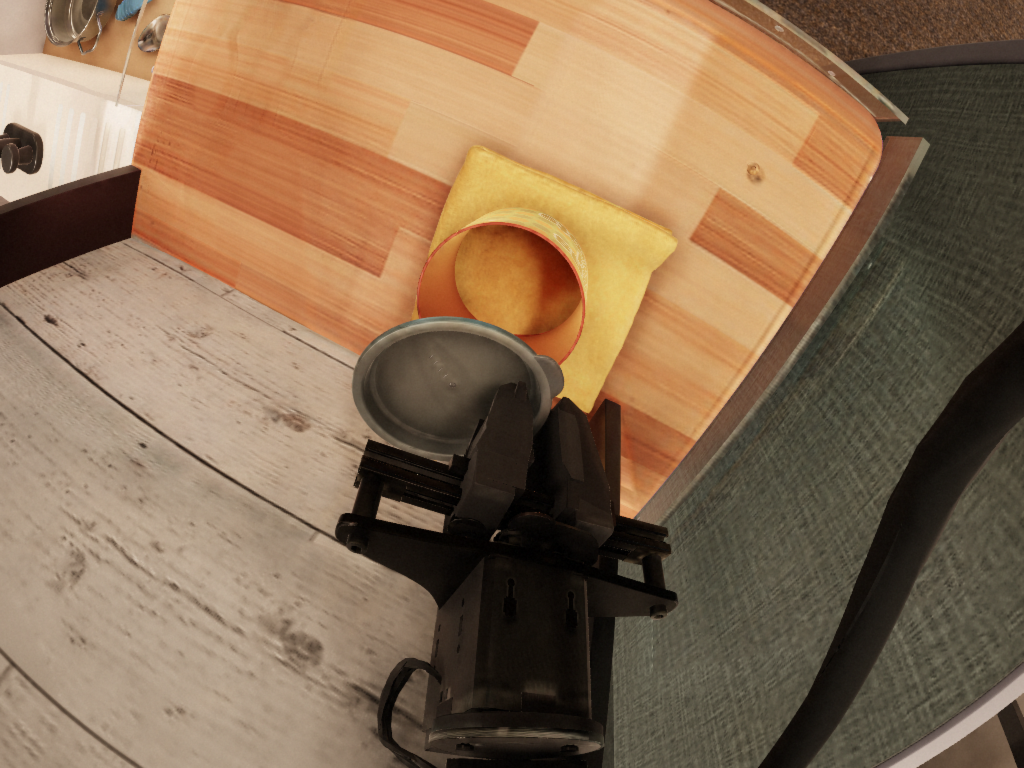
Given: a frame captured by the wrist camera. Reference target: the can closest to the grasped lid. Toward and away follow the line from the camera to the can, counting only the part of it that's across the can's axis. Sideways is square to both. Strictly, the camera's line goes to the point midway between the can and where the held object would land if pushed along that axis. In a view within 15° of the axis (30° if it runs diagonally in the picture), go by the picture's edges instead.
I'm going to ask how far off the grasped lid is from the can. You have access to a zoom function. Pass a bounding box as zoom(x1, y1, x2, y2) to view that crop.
zoom(250, 90, 680, 520)
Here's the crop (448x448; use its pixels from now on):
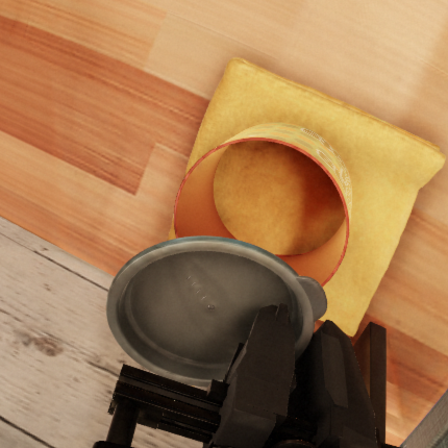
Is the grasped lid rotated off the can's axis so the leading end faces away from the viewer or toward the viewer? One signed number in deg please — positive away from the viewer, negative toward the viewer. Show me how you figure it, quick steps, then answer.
Leading end at (210, 309)
10 mm back along its center line: (208, 332)
If it were straight, that would be at (202, 323)
The difference has a component of 5.0 px away from the viewer
At about 2.74 px/mm, that's 5.0 / 2.74 = 1.8 mm
Its back end leans asin(1.8 / 10) = 10° that way, so its leading end points toward the viewer
Answer: -10
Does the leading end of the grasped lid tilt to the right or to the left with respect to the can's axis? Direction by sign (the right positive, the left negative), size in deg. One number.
-18
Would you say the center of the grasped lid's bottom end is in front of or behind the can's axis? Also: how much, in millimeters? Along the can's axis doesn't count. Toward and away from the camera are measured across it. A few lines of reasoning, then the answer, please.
Leading end at (210, 309), can at (258, 226)
Gap along the axis ≈ 28.7 mm
Pushed straight in, it lands at (231, 275)
Its miss has a component of 55.8 px away from the viewer
Scale that way ≈ 2.54 px/mm
Offset = 55.8 / 2.54 = 22.0 mm
Answer: Behind, 22.0 mm
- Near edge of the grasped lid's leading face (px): (253, 249)
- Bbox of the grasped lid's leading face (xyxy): [125, 240, 297, 364]
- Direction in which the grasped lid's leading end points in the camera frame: [-0.02, -0.70, 0.72]
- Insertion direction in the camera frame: [0.16, -0.44, 0.89]
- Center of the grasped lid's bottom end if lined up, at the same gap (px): (241, 255)
